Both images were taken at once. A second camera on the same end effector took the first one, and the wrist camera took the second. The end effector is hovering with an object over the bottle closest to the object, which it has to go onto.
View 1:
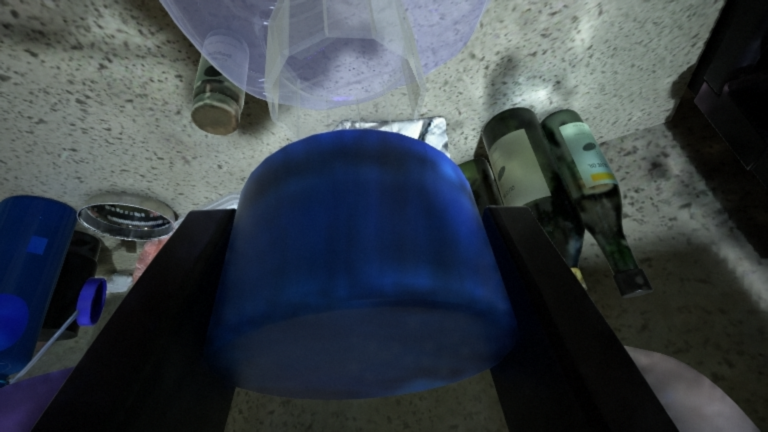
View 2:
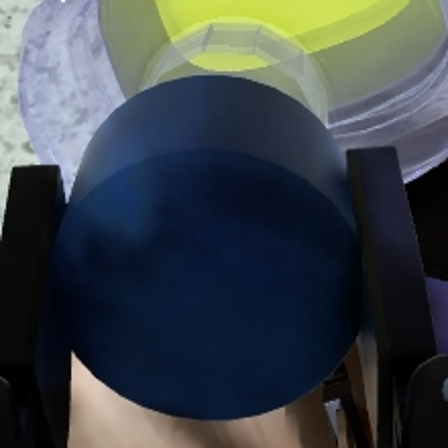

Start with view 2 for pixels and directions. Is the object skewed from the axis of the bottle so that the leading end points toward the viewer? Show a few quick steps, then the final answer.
If it were straight, the object would be seen about 19° from end-on
It's seen about 29° from end-on
Its back end leans 29 - 19 = 10° away from the viewer, so its leading end points toward the viewer
=> Yes
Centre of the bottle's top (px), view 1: (348, 105)
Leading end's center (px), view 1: (358, 217)
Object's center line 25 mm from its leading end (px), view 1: (365, 356)
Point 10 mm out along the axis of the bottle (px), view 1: (351, 138)
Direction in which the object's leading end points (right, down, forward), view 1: [-0.08, -0.78, 0.62]
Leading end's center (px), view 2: (212, 198)
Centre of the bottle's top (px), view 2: (225, 143)
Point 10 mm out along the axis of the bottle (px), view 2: (221, 159)
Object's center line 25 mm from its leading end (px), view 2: (207, 290)
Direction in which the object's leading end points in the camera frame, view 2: [0.09, -0.42, 0.90]
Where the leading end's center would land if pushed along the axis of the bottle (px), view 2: (225, 144)
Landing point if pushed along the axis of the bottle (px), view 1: (348, 104)
